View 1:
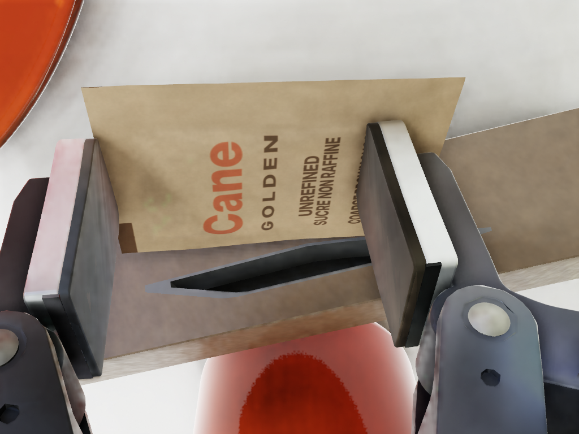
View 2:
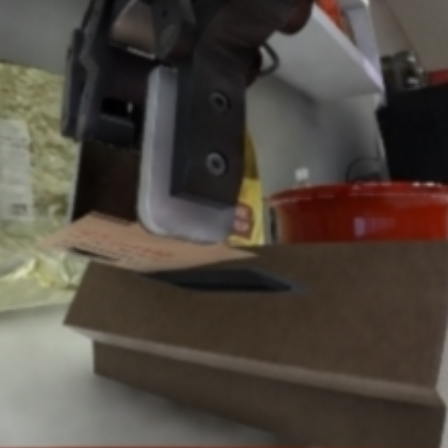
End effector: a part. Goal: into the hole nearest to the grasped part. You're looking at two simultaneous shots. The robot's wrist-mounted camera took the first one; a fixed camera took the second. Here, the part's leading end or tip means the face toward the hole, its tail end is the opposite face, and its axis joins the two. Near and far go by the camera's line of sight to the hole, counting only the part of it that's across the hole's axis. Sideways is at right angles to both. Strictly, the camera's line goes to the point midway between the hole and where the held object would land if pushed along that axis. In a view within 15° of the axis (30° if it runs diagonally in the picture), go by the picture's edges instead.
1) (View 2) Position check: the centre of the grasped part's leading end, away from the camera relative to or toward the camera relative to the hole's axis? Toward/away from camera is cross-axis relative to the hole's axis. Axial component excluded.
Toward
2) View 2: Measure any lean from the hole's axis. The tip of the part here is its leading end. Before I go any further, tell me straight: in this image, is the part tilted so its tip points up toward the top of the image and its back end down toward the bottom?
Yes
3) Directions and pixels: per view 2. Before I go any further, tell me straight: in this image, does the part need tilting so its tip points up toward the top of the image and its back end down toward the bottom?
No
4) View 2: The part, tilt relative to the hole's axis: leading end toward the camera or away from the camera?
Toward
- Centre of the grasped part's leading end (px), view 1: x=272, y=241
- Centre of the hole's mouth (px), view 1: x=312, y=260
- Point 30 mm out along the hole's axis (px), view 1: x=290, y=206
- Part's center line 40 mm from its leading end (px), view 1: x=279, y=93
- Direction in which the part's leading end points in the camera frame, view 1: [-0.05, 0.66, 0.75]
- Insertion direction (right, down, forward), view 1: [0.18, 0.40, 0.90]
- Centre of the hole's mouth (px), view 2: x=201, y=279
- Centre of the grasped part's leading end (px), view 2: x=192, y=266
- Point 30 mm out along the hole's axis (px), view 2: x=138, y=233
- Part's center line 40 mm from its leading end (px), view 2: x=63, y=235
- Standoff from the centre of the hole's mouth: 12 mm
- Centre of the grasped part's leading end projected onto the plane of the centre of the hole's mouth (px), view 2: x=216, y=284
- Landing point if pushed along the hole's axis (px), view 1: x=283, y=261
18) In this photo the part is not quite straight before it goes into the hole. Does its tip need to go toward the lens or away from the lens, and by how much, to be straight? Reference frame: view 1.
Away from the lens, 11°
